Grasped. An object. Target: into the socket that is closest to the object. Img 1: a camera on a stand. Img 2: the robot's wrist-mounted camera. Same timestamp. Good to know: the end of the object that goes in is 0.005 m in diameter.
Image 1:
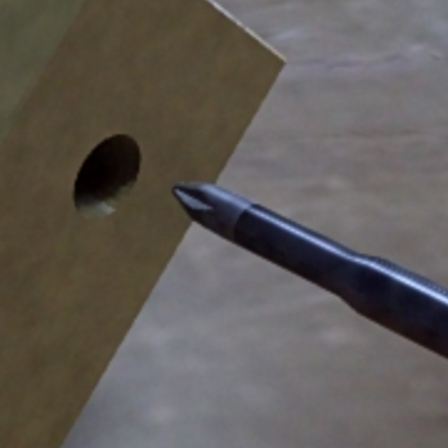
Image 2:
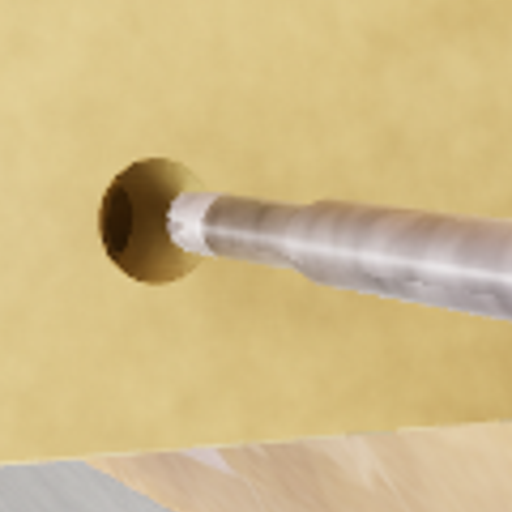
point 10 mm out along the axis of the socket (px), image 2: (211, 222)
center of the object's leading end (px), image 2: (174, 217)
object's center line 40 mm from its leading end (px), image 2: (413, 254)
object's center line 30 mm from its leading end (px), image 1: (389, 294)
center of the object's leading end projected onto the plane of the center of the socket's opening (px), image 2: (127, 216)
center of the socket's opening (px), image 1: (107, 177)
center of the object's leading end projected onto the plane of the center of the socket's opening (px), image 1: (121, 157)
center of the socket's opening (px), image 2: (157, 221)
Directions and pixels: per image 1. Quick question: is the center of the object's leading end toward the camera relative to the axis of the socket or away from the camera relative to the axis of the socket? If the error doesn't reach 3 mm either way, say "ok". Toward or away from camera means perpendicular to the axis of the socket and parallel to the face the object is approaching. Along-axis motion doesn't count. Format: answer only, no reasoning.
ok
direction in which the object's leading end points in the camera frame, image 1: [-0.66, -0.36, 0.66]
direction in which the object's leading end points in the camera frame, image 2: [-0.53, -0.08, 0.85]
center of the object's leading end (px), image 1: (176, 189)
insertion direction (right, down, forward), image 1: [-0.66, -0.41, 0.62]
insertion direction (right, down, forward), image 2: [-0.57, -0.03, 0.82]
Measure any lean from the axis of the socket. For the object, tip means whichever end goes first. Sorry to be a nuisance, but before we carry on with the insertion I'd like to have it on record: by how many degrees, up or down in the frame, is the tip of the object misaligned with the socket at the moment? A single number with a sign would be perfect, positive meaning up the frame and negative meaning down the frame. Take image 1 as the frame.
-3°
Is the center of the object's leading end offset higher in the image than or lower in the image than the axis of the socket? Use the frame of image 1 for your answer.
higher
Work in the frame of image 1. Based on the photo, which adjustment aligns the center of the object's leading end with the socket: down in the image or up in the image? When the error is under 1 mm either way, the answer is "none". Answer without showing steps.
down
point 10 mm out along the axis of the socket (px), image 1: (169, 213)
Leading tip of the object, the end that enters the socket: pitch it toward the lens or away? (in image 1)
Toward the lens
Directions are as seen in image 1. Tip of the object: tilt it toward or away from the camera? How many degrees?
Toward, 3°
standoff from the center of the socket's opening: 8.8 mm
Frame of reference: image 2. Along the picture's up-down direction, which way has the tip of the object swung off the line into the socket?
Upward
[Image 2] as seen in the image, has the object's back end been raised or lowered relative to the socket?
it's been lowered.
